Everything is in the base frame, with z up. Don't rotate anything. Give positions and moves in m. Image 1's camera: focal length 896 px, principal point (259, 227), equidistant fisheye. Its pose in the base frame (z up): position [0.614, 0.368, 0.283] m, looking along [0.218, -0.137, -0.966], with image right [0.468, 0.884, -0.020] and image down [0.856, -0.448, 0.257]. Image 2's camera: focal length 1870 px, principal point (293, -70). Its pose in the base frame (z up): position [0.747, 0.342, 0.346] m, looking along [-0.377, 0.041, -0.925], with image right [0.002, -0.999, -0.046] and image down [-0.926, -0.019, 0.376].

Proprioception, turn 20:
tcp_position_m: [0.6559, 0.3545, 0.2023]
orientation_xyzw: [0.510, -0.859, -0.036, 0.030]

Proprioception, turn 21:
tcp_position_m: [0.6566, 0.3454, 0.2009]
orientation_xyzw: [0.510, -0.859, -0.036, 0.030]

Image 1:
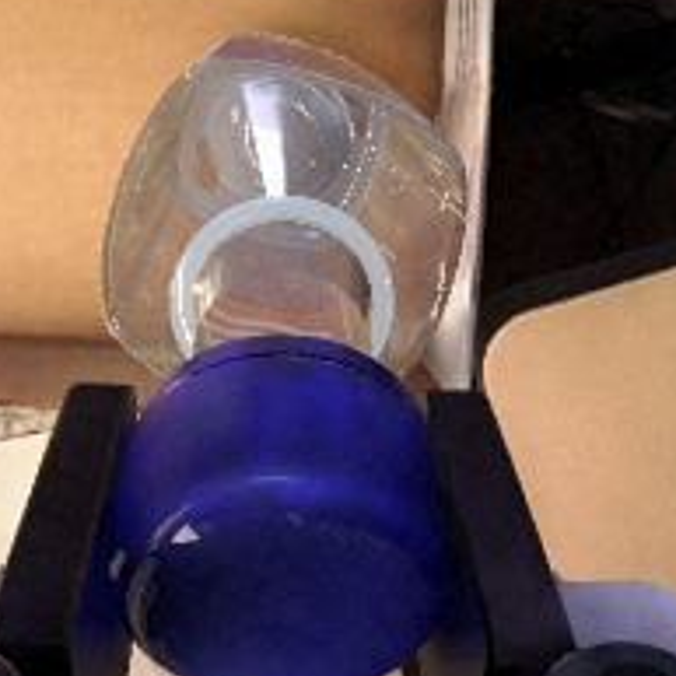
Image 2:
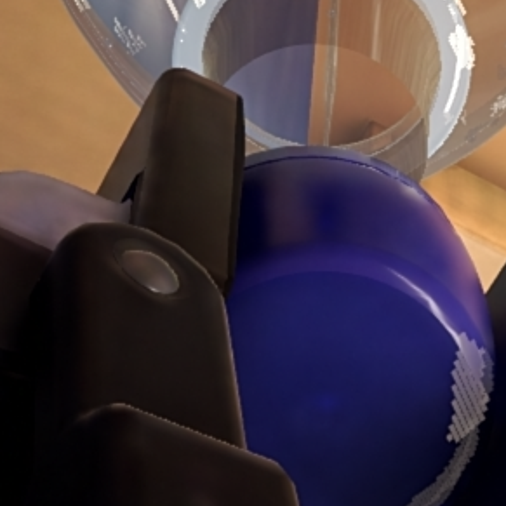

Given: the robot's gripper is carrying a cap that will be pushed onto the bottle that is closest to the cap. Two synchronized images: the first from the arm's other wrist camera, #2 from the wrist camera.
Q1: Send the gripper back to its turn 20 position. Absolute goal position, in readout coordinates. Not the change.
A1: [0.6559, 0.3545, 0.2023]
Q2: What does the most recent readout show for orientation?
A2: [0.510, -0.859, -0.036, 0.030]
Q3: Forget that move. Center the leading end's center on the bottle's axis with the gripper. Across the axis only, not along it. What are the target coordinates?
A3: [0.6571, 0.3454, 0.2009]
